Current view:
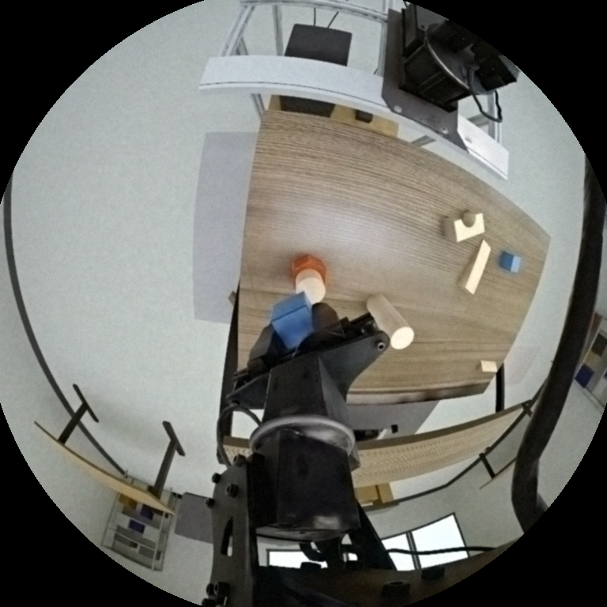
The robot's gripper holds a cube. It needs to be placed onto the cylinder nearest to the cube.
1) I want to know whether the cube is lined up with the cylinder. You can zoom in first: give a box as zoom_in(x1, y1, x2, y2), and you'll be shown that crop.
zoom_in(250, 230, 360, 340)
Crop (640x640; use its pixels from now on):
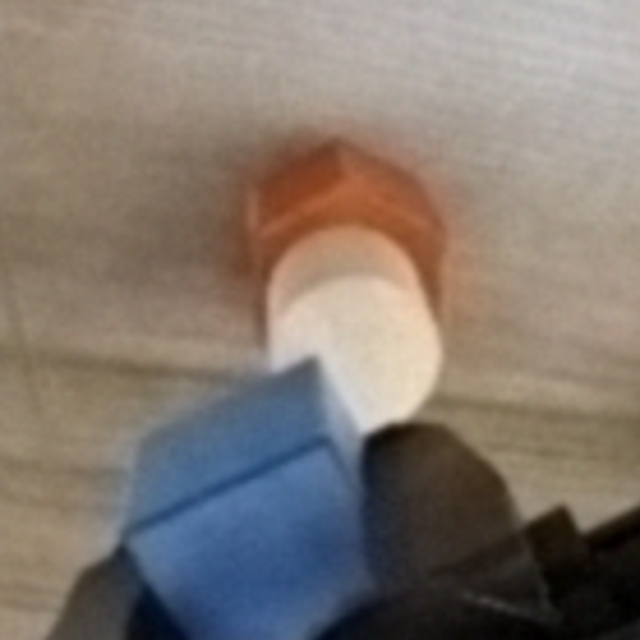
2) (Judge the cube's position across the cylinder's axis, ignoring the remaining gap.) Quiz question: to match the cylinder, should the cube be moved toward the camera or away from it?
Toward it
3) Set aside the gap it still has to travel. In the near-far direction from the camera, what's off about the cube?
It's too far from the camera.
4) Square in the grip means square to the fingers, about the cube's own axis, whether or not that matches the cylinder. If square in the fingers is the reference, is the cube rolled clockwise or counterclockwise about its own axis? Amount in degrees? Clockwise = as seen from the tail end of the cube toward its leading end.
Clockwise, 1°
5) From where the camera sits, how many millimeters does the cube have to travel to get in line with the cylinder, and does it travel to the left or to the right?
16 mm, to the right
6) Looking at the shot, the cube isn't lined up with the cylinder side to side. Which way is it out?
Left
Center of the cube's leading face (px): [268, 475]
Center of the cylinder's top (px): [356, 358]
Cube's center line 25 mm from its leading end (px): [272, 560]
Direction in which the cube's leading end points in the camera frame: [-0.05, -0.40, 0.92]
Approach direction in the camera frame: [-0.05, -0.41, 0.91]
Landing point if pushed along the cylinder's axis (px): [264, 387]
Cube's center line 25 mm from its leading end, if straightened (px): [271, 562]
